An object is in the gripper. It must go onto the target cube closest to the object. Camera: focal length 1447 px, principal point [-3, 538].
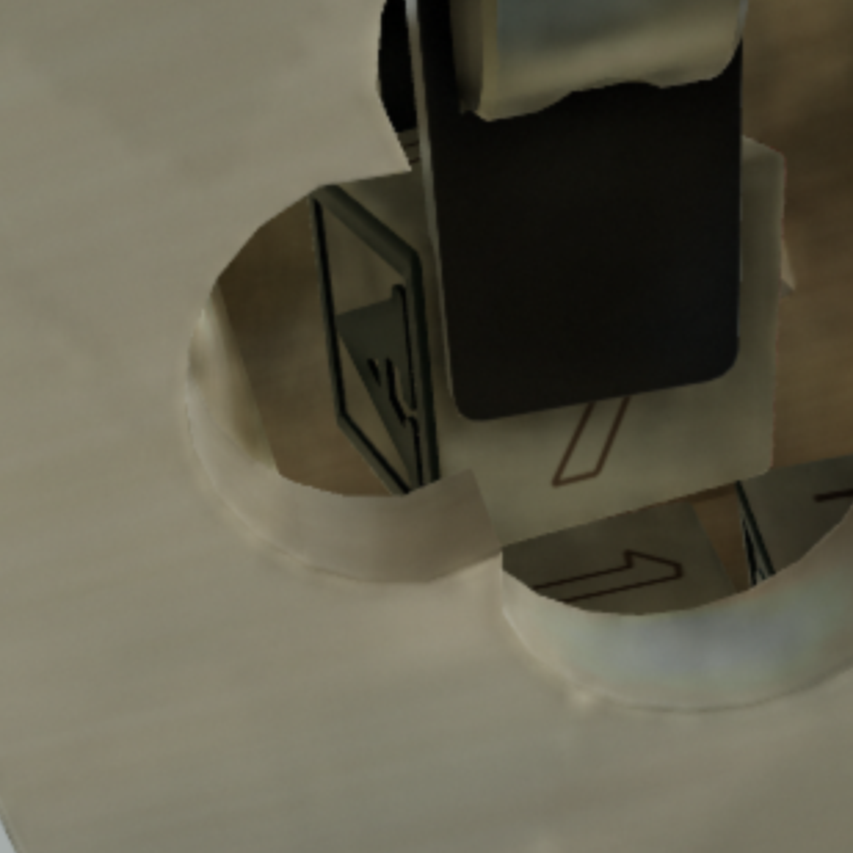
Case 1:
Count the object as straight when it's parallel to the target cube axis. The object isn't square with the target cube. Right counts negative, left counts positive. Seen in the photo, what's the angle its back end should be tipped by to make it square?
8°
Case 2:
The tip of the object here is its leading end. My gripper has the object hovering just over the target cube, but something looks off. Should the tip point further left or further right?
Further right.
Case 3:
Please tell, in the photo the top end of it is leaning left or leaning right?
right
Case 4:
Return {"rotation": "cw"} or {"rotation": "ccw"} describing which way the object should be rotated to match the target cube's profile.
{"rotation": "cw"}
